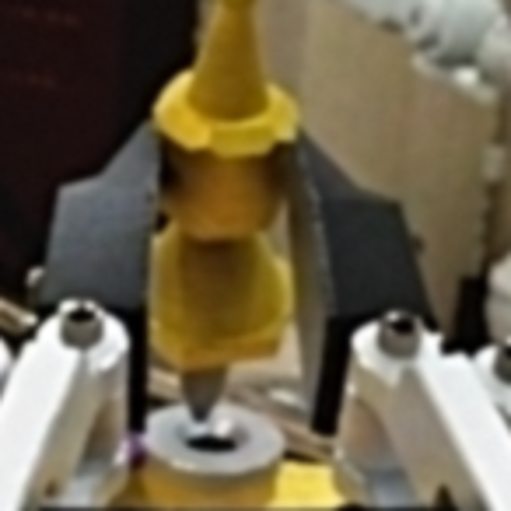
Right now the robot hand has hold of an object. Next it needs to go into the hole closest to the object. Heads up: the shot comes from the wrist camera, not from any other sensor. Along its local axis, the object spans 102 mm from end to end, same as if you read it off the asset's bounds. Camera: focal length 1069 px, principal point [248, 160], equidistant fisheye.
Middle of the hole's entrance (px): [212, 435]
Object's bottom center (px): [199, 417]
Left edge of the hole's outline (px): [176, 432]
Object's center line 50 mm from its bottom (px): [215, 236]
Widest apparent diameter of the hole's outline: 71 px
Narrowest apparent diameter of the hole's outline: 32 px
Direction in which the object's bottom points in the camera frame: [-0.09, 0.79, 0.61]
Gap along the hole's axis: 0.4 cm
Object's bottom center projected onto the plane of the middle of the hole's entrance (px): [198, 433]
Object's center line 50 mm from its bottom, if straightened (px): [218, 182]
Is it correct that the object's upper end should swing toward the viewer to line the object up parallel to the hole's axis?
No
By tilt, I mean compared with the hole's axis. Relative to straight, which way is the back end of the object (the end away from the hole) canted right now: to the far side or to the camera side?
Camera side
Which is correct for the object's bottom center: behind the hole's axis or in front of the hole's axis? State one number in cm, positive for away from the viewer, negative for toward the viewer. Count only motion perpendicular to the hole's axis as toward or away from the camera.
0.0
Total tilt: 24°
